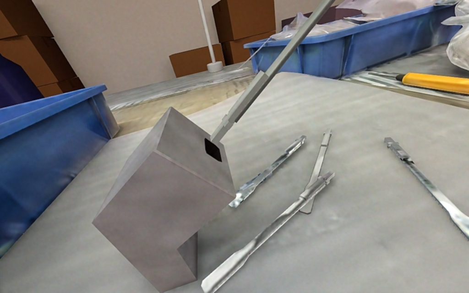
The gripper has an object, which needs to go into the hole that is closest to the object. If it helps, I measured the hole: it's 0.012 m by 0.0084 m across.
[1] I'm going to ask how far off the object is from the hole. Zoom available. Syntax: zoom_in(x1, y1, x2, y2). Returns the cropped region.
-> zoom_in(130, 80, 270, 220)
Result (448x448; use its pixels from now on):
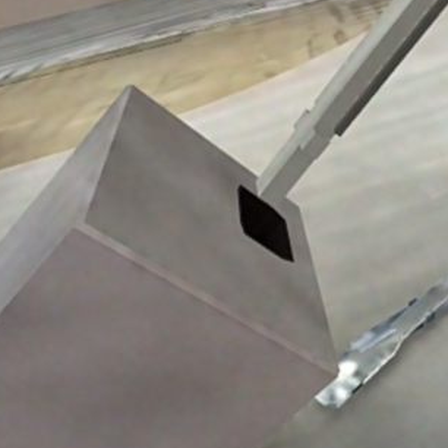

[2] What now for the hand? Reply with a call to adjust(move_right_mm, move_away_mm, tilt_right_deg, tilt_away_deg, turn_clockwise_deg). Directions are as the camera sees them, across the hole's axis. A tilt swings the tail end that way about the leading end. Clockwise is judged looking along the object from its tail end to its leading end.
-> adjust(2.5, 7.1, 5, 4, 2)

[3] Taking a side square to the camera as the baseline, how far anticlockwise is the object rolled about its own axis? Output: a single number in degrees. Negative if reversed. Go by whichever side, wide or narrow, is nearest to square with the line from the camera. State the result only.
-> +23
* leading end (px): (266,194)
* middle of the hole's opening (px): (264,223)
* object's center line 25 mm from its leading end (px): (396,28)
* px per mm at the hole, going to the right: 7.2
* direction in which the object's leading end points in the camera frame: [-0.61, 0.72, 0.33]

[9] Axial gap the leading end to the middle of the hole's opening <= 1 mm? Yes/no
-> no
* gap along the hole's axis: 5.6 mm
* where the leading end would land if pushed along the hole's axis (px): (236,224)
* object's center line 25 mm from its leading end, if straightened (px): (412,42)
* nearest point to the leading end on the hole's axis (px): (292,195)
